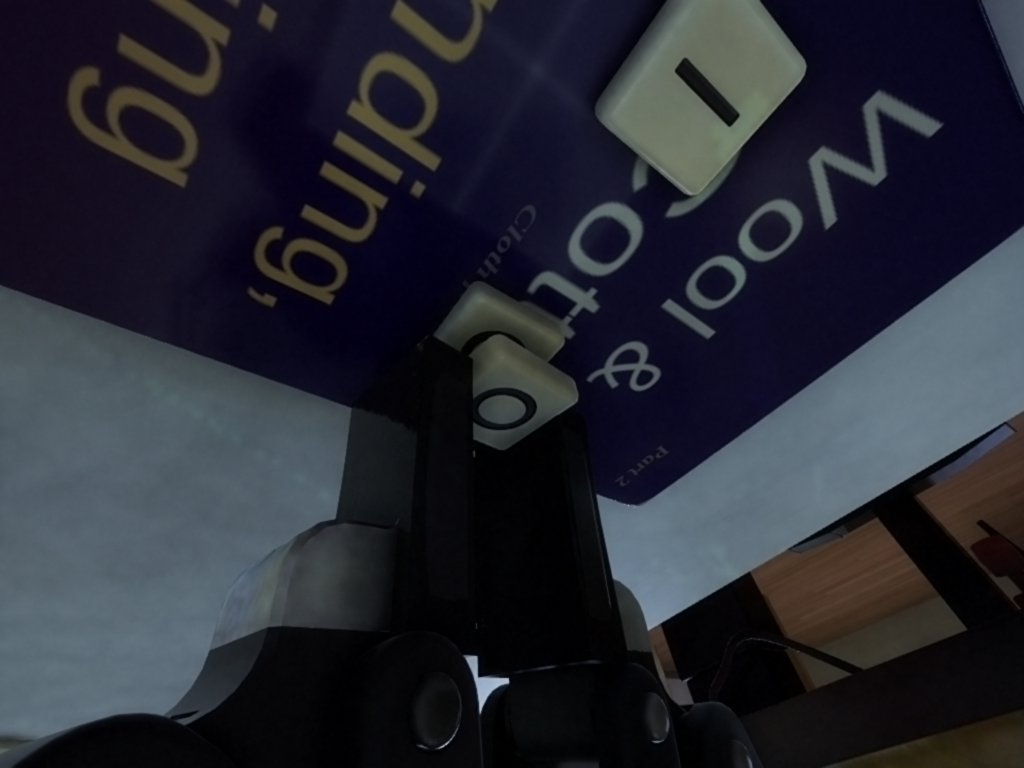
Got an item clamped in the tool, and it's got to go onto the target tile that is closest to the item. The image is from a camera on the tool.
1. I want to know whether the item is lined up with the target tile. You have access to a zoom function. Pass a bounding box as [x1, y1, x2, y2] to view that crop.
[340, 220, 620, 500]
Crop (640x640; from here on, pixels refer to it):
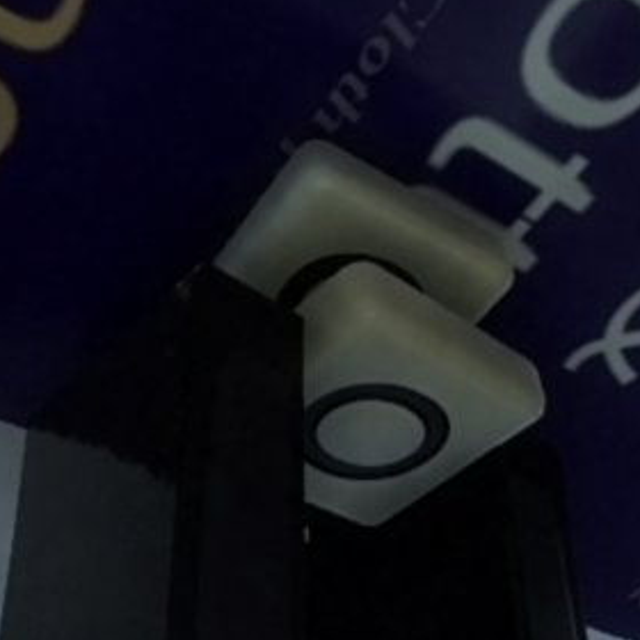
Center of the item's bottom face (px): (363, 386)
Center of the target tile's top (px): (350, 314)
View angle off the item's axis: 50 deg
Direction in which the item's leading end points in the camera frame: [-0.13, -0.75, 0.64]
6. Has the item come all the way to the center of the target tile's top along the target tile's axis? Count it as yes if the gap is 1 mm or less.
No
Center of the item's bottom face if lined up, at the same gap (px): (358, 360)
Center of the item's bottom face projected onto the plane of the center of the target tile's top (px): (355, 340)
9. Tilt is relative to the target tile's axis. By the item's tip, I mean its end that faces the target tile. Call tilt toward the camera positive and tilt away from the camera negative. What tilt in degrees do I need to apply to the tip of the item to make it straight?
-6°
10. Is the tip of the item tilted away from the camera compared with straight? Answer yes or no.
no
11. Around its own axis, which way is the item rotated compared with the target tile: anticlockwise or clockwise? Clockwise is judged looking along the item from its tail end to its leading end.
Clockwise
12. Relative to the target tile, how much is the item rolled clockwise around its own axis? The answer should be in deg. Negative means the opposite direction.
7
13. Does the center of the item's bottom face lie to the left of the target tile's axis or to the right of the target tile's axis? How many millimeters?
Right, 0.1 mm
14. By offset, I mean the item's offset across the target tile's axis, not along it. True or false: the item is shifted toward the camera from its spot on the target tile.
False
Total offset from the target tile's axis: 2.7 mm
